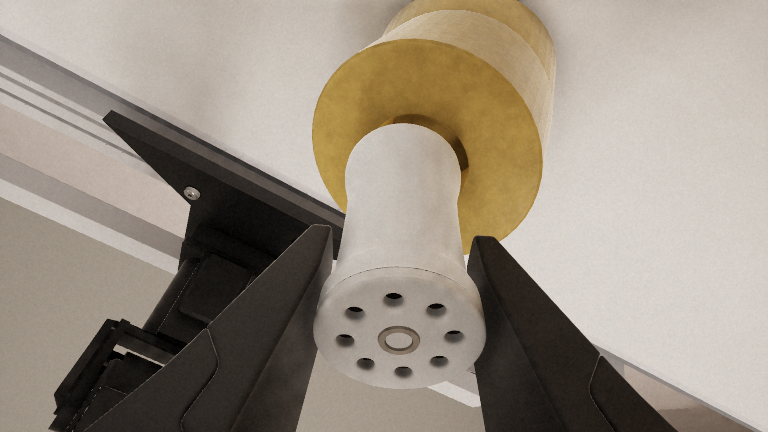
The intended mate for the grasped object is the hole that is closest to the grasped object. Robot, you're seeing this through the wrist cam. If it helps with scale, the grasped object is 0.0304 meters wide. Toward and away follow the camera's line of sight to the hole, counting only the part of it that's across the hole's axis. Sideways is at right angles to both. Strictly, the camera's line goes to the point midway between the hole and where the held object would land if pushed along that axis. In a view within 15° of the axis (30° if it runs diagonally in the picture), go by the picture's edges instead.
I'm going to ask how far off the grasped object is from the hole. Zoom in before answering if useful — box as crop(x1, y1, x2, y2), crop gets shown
crop(110, 0, 500, 390)
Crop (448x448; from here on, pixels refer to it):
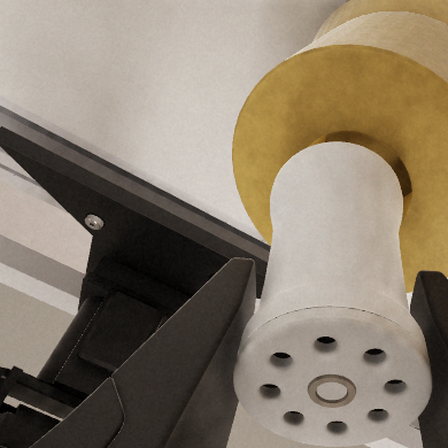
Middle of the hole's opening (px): [352, 188]
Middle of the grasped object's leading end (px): [336, 199]
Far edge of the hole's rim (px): [325, 227]
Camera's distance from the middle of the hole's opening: 13.3 cm
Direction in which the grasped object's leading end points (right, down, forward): [0.05, -0.59, 0.81]
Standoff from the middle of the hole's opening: 13 mm
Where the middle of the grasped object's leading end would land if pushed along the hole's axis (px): [352, 175]
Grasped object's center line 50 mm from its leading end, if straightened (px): [235, 344]
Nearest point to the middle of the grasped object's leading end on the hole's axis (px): [336, 212]
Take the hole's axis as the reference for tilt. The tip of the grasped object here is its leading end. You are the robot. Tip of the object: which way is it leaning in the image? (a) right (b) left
b
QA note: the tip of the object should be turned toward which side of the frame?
Right
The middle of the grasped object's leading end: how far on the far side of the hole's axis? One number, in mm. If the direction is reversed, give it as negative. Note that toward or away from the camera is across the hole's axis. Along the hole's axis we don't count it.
-3
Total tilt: 18°
